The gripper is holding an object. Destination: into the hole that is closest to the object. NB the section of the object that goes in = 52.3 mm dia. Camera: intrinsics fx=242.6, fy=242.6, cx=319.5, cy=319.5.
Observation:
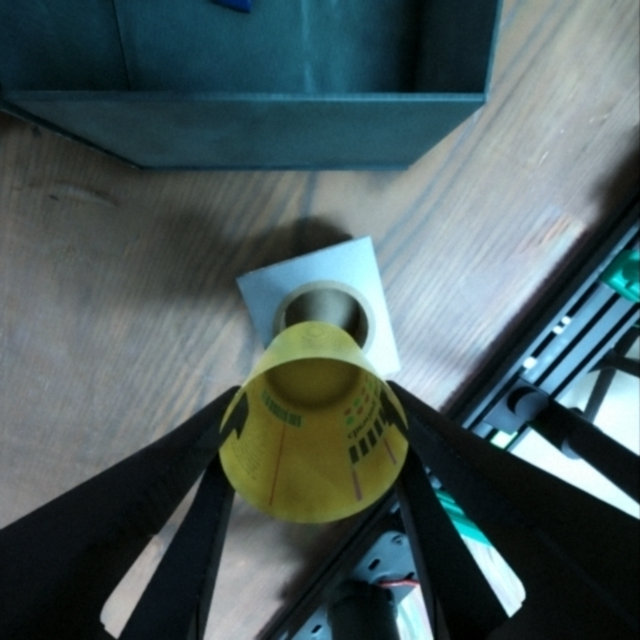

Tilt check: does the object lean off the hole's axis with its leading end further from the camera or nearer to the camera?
further

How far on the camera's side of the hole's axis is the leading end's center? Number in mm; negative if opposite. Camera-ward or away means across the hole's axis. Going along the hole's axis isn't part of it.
-12.6

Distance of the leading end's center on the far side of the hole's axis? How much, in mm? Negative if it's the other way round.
12.6

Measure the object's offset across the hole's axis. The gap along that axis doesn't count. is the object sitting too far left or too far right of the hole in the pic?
too far left

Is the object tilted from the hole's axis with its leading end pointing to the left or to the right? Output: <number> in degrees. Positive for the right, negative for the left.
-0.7

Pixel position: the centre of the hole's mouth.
[324, 330]

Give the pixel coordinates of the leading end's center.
[313, 365]

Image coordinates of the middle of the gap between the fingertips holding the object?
[313, 394]

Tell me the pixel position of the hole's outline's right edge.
[368, 327]

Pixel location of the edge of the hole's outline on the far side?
[326, 370]

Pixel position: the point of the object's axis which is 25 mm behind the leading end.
[313, 385]

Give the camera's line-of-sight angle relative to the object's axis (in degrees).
20.5

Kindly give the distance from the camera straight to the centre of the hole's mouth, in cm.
14.6 cm

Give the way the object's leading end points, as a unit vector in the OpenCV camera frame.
[-0.04, -0.17, 0.98]

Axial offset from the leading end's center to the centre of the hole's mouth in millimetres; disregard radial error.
19.6 mm

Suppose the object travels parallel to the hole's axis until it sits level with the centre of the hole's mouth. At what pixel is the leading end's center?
[312, 350]
